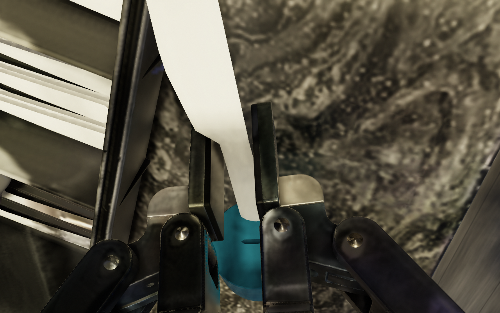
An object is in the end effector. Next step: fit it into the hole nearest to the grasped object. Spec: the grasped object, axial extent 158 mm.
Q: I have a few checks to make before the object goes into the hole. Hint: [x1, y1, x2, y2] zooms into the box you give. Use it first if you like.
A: [220, 160, 320, 260]
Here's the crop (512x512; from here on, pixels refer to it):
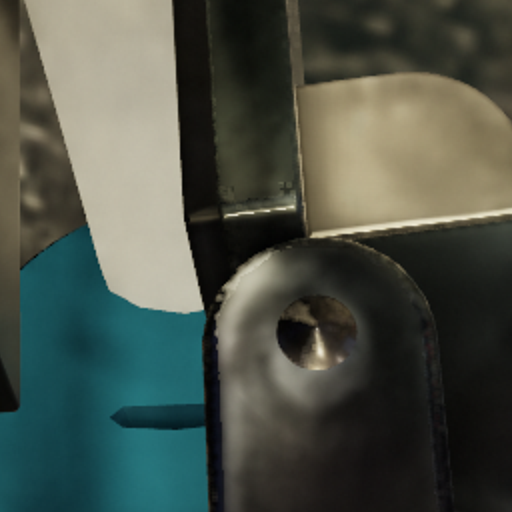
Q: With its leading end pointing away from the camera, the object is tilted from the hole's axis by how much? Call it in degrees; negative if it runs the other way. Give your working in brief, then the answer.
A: If it were straight, the object would be seen about 23° from end-on
It's seen about 18° from end-on
Its back end leans 23 - 18 = 5° nearer to the camera, so its leading end points further from the camera
=> +5
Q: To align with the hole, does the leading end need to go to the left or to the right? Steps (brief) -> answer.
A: Leading end at (186, 305), hole at (178, 417)
Gap along the axis ≈ 27.7 mm
Pushed straight in, it lands at (221, 410)
Its miss has a component of 43.2 px to the right
Scale that way ≈ 10.09 px/mm
Offset = 43.2 / 10.09 = 4.3 mm
=> Left
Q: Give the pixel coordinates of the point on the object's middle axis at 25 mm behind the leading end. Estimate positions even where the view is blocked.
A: (153, 212)
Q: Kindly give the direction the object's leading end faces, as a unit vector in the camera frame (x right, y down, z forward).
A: [0.12, 0.42, 0.90]
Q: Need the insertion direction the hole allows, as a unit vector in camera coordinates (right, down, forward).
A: [0.14, 0.49, 0.86]
